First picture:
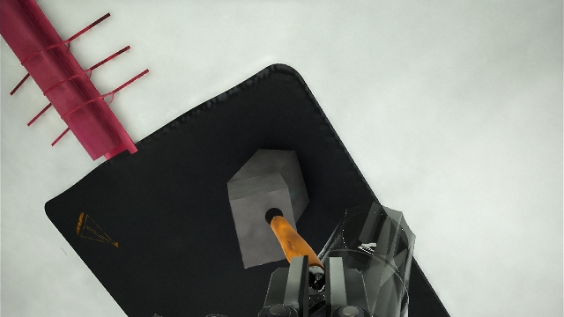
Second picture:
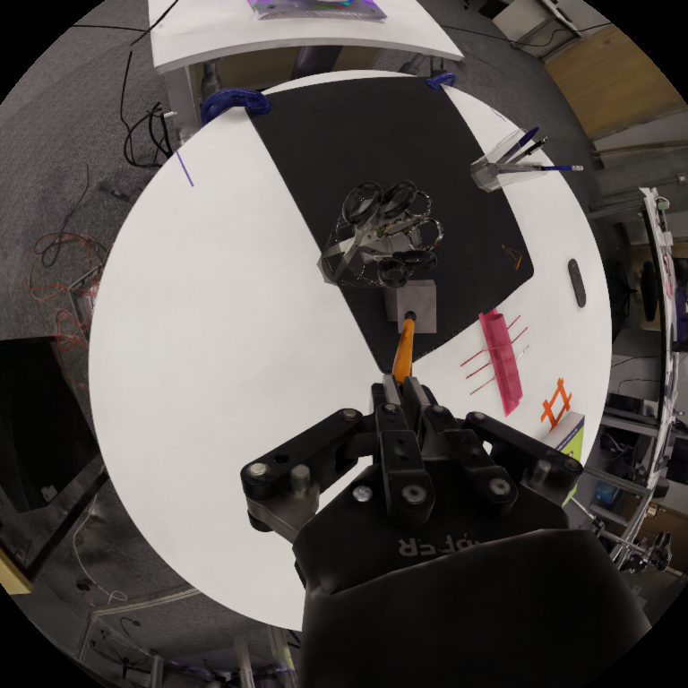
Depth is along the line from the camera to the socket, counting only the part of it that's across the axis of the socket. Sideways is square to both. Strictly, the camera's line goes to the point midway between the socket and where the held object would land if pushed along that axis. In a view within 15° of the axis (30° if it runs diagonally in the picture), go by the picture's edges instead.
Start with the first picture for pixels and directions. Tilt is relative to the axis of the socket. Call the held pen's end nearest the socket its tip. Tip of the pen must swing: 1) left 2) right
2
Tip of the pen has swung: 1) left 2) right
1
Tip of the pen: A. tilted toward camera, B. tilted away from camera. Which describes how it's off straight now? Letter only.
B
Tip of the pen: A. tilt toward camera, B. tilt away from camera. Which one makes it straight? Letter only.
A
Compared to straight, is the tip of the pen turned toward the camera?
No
